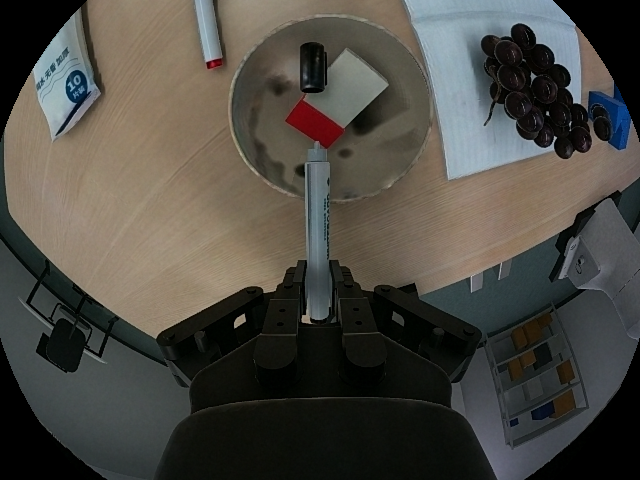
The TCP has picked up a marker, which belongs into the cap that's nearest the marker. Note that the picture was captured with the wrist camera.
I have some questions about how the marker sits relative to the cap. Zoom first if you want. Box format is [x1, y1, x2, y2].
[250, 60, 400, 210]
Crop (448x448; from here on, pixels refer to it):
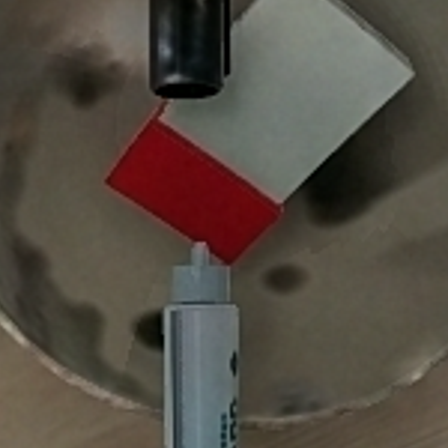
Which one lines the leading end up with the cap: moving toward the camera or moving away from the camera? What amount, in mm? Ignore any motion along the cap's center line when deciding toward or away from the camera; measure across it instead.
Unclear from this view: probably between 4 mm toward and 6 mm away. A closer look or another angle would help.
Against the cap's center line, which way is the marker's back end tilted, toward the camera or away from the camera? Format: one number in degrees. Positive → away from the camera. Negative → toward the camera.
-4
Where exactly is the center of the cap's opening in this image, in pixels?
(186, 91)
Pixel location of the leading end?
(200, 242)
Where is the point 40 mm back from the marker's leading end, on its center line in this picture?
(201, 435)
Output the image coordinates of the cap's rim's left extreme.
(154, 92)
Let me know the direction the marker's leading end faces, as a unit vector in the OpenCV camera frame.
[-0.01, -0.95, -0.30]
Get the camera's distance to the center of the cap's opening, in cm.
14.6 cm
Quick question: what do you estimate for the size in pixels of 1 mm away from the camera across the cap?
1.3
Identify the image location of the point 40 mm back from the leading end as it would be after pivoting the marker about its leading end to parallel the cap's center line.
(203, 433)
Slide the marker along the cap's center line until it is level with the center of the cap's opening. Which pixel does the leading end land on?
(198, 93)
